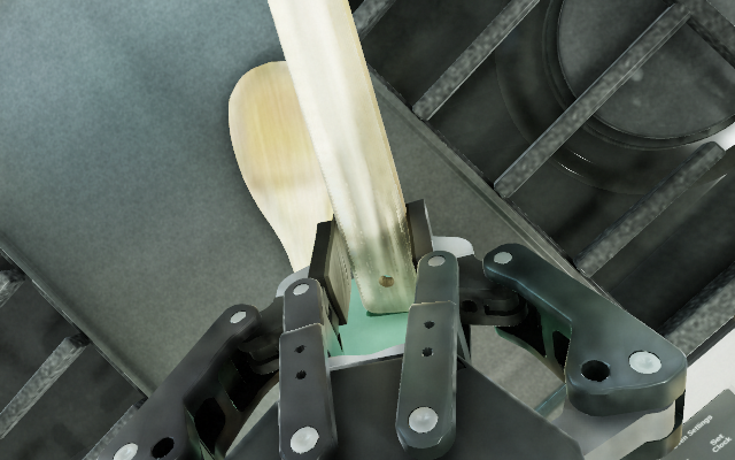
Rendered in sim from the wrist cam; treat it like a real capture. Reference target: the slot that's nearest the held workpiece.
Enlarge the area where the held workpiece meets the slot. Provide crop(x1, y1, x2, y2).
crop(250, 40, 550, 340)
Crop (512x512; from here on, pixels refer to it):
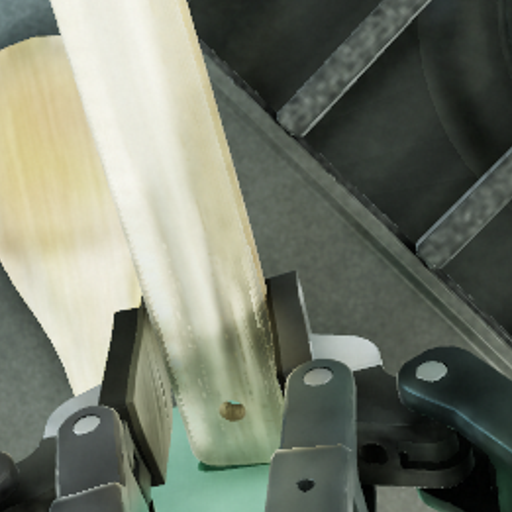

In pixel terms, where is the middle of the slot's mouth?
[250, 458]

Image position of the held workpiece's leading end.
[248, 455]

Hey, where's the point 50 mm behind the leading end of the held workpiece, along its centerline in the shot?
[200, 298]

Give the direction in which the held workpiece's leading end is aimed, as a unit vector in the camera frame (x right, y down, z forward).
[0.24, 0.76, 0.61]

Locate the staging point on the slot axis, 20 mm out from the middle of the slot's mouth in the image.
[228, 390]

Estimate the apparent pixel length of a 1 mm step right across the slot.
4.0

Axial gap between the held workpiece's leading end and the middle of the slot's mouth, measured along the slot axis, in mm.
1.8 mm

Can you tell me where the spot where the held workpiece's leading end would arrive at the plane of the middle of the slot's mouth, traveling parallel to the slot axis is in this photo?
[250, 461]

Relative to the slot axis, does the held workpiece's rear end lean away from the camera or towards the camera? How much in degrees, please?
towards, 14°

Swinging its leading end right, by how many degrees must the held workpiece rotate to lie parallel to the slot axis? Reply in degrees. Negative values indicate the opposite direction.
1
